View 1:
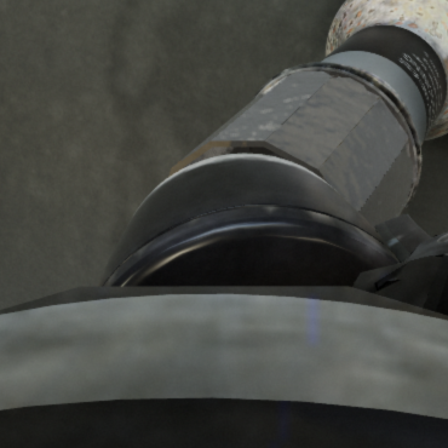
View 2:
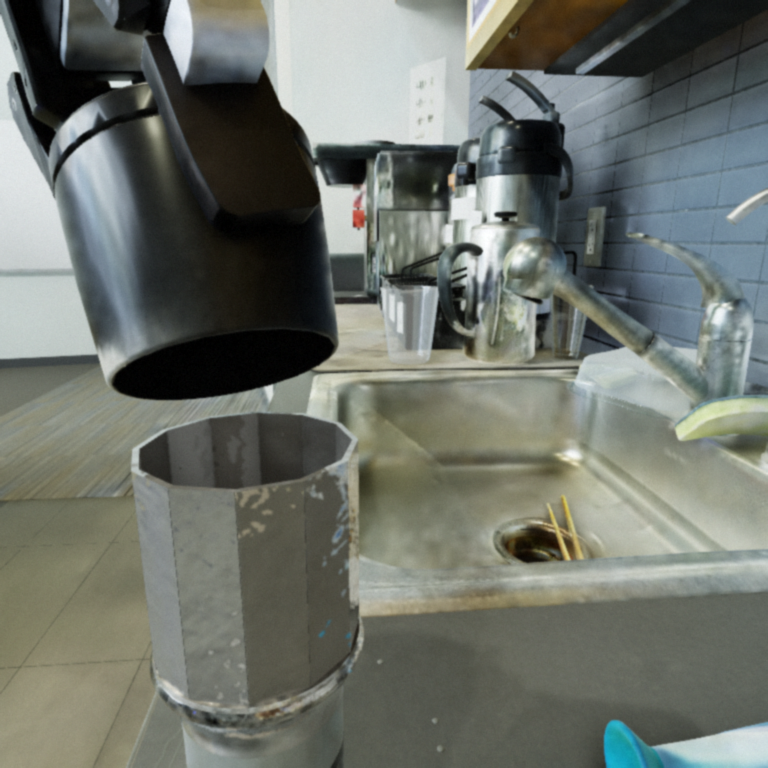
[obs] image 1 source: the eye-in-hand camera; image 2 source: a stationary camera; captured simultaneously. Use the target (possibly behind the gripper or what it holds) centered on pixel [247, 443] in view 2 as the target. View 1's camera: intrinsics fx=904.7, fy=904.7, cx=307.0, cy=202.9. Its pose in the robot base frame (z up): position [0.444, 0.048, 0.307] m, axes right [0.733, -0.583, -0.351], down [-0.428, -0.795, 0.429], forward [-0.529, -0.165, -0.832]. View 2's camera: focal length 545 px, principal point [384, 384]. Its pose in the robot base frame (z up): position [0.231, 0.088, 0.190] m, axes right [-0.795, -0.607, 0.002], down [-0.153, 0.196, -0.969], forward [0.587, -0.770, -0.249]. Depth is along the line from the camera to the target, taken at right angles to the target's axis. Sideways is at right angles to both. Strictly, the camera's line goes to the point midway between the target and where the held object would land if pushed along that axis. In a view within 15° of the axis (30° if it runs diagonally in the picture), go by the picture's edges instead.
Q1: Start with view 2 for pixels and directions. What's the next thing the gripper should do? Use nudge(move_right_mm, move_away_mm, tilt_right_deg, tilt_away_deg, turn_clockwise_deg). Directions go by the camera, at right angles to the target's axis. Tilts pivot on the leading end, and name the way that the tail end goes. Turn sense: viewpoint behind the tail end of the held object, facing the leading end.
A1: nudge(2.6, -4.4, 7, -28, 0)
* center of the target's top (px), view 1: [255, 240]
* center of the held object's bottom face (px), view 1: [243, 269]
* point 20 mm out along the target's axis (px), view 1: [216, 285]
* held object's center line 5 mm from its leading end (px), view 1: [244, 279]
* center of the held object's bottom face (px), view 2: [230, 370]
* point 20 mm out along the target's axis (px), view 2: [242, 356]
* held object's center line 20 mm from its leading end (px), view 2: [214, 288]
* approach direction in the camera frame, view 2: [0.00, 0.97, 0.25]
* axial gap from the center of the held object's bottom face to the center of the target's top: 16 mm
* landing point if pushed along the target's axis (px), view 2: [235, 438]
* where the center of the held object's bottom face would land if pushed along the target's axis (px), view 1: [273, 233]
